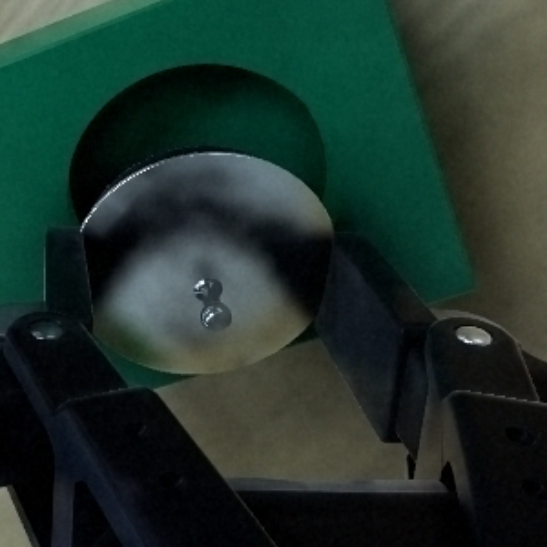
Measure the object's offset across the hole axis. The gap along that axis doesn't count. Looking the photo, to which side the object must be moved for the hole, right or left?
Right
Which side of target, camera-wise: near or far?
Far.
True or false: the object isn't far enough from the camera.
False
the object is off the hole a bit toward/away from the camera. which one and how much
away, 8.5 mm
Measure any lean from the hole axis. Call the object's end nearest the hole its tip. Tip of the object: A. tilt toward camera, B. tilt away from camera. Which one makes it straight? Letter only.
B
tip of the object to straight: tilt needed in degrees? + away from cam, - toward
+10.9°
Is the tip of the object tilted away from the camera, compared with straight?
No
